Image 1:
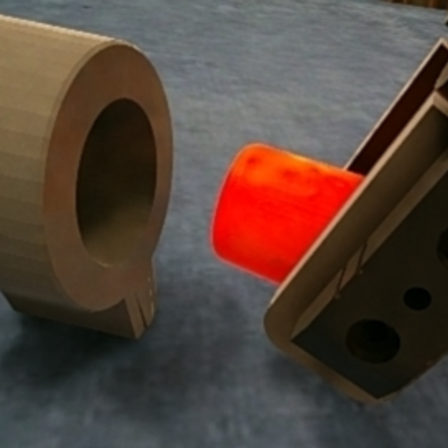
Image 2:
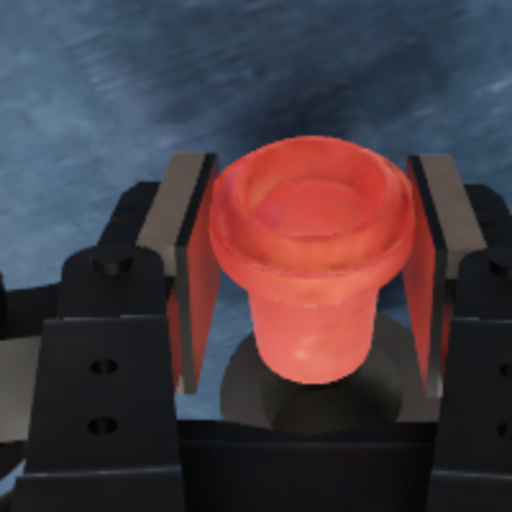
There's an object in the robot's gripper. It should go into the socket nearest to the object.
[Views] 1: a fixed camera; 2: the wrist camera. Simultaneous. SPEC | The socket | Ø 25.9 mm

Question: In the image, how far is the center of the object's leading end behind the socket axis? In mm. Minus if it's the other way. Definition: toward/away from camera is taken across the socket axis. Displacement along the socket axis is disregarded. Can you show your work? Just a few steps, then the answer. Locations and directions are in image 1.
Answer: Image 1: leading end at (229, 199), socket at (121, 185)
Image 2: leading end at (313, 345), socket at (331, 392)
Let g be the gap along the axis, d the offset away from image 1's camera, and s the offset downward in image 1
s ≈ -1.6 mm
In image 1 it looks 16.1 mm out along the axis: 0.9 g + 0.44 d = 16.1
In image 2 it looks -3.1 mm across the axis (right is positive): -0.9 d + 0.44 s = -3.1
Solving: g = 16.6 mm, d = 2.7 mm
Final answer: 2.7
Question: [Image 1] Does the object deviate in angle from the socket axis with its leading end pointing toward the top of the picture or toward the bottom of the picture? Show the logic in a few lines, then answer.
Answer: Leading end at (229, 199)
10 mm back along its center line: (288, 220)
If it were straight, that would be at (289, 212)
The difference has a component of 8.5 px toward the bottom of the picture
At about 6.35 px/mm, that's 8.5 / 6.35 = 1.3 mm
Its back end leans asin(1.3 / 10) = 7° that way, so its leading end points toward the top of the picture
Final answer: up
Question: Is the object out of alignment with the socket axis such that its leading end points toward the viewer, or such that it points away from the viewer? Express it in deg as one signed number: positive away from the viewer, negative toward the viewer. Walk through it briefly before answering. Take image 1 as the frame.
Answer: Leading end at (229, 199)
10 mm back along its center line: (288, 220)
If it were straight, that would be at (289, 212)
The difference has a component of 0.7 px away from the viewer
At about 1.05 px/mm, that's 0.7 / 1.05 = 0.7 mm
Its back end leans asin(0.7 / 10) = 4° that way, so its leading end points toward the viewer
Final answer: -4
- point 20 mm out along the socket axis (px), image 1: (244, 212)
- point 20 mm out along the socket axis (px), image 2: (332, 333)
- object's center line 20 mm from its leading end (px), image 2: (312, 261)
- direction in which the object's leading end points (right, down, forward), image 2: [-0.01, 0.83, 0.56]
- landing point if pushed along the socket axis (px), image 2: (314, 393)
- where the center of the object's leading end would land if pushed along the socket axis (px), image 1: (130, 177)
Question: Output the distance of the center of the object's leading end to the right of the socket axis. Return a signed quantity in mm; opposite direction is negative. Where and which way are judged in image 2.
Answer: -3.1
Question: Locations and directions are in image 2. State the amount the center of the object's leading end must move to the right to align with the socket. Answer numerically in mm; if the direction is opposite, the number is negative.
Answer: 3.1
